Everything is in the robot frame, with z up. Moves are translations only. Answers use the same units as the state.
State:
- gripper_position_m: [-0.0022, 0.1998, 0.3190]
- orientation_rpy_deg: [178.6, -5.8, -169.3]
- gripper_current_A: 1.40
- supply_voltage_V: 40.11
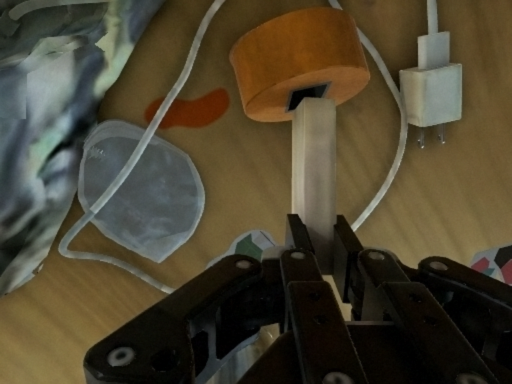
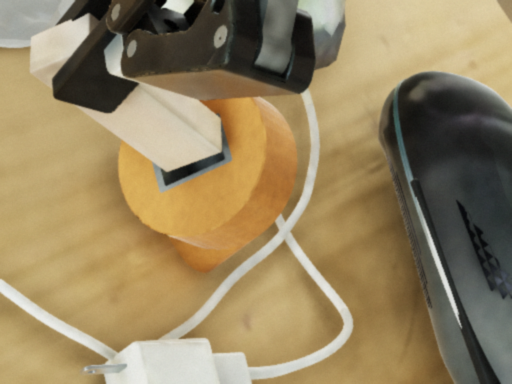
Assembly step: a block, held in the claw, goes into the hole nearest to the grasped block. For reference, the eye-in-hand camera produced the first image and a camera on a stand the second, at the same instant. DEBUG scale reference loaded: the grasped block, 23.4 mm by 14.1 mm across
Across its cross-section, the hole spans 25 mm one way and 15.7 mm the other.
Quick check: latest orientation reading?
[178.6, -5.8, -169.3]
